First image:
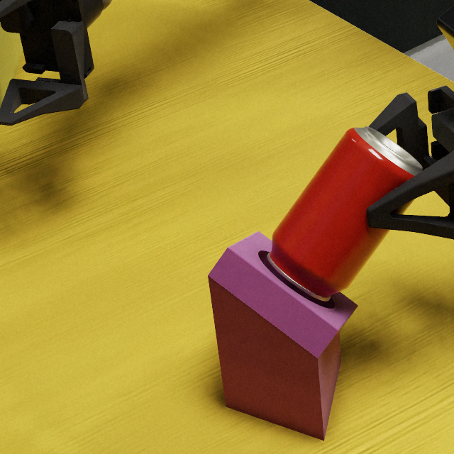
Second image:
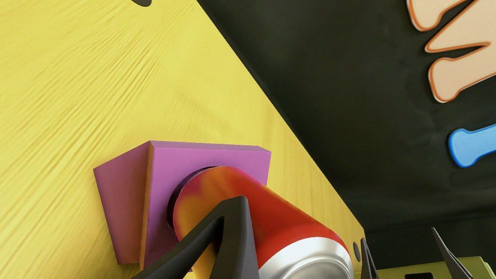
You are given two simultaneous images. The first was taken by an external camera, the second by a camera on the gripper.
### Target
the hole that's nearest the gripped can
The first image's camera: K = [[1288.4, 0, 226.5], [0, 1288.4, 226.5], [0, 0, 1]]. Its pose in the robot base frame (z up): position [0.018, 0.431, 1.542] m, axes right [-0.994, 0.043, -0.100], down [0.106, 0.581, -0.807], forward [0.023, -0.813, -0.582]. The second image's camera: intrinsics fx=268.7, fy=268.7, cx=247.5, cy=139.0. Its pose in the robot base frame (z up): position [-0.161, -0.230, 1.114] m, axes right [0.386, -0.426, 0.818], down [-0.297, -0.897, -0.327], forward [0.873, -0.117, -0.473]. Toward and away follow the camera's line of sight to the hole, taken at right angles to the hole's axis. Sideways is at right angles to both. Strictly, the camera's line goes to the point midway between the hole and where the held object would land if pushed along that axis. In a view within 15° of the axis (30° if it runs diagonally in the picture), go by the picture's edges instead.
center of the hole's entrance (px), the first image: (296, 279)
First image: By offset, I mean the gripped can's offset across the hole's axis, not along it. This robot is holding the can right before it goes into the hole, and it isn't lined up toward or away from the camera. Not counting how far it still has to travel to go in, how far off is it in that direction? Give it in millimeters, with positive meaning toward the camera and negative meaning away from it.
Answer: +6.4 mm
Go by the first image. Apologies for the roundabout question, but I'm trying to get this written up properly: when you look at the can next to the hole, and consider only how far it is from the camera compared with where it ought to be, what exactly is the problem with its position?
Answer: It's too close to the camera
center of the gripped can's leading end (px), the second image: (212, 201)
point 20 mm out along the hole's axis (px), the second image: (219, 219)
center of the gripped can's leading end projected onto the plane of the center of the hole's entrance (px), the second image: (211, 199)
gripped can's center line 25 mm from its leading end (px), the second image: (224, 215)
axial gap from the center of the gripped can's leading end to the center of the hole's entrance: 2.3 mm
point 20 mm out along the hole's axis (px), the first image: (313, 256)
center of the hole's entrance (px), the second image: (210, 207)
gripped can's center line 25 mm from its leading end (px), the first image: (317, 250)
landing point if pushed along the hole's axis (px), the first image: (295, 280)
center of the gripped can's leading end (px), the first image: (297, 278)
